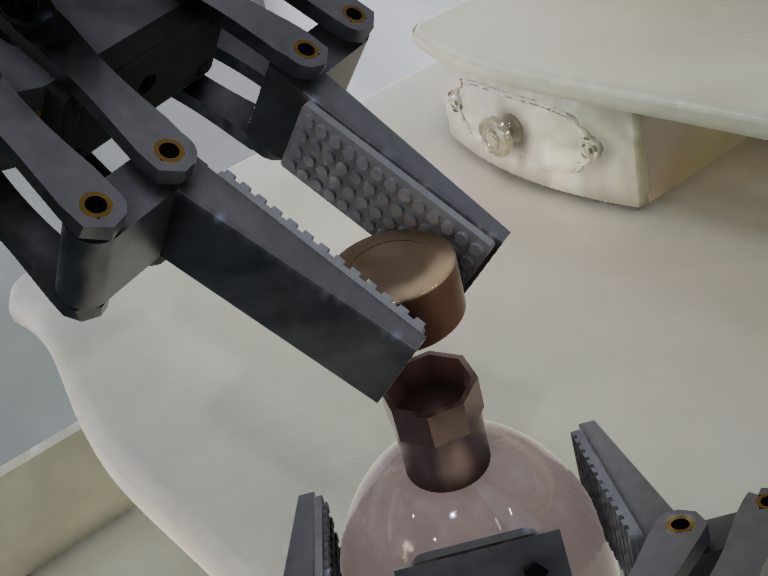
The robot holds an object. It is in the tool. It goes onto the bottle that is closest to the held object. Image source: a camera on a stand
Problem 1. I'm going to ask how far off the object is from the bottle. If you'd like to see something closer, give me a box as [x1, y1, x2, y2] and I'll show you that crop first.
[300, 200, 550, 450]
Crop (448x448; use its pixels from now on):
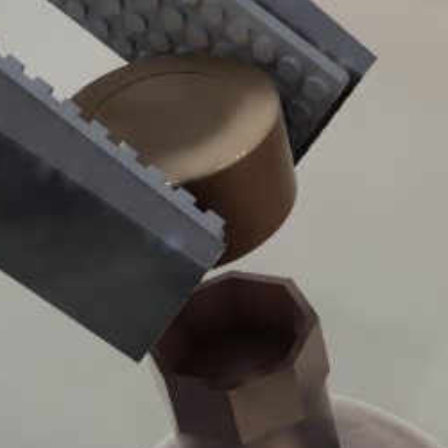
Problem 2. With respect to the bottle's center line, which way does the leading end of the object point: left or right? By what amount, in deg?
left, 0.4°
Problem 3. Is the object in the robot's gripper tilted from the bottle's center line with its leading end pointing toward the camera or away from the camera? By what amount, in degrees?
toward, 0.5°
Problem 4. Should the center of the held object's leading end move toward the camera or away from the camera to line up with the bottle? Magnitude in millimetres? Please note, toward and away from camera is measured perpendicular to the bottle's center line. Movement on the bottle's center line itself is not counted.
toward, 1.7 mm
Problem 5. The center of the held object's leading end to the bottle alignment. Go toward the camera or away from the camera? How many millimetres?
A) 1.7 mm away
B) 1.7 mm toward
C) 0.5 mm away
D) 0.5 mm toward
B
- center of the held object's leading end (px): [185, 206]
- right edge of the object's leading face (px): [296, 178]
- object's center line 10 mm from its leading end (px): [168, 143]
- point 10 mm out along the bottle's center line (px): [214, 271]
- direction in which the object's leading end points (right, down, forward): [0.21, 0.80, 0.56]
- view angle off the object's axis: 54.0°
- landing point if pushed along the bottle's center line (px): [215, 323]
